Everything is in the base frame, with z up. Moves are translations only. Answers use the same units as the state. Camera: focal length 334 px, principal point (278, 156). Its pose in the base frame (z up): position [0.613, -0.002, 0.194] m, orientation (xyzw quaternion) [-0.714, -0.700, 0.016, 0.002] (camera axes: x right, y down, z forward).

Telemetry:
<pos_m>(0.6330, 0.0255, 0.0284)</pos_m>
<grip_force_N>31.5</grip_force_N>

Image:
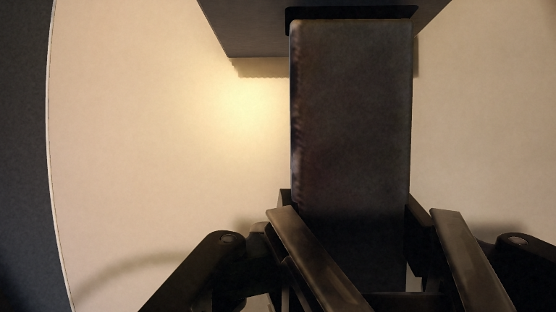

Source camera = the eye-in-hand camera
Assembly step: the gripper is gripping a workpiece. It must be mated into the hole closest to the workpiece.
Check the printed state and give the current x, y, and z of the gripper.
(0.6330, 0.0255, 0.0284)
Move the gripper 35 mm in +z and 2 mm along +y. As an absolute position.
(0.6330, 0.0275, 0.0634)
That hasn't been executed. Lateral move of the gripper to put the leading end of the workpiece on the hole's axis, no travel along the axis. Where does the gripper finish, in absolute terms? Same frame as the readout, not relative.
(0.6330, 0.0256, 0.0264)
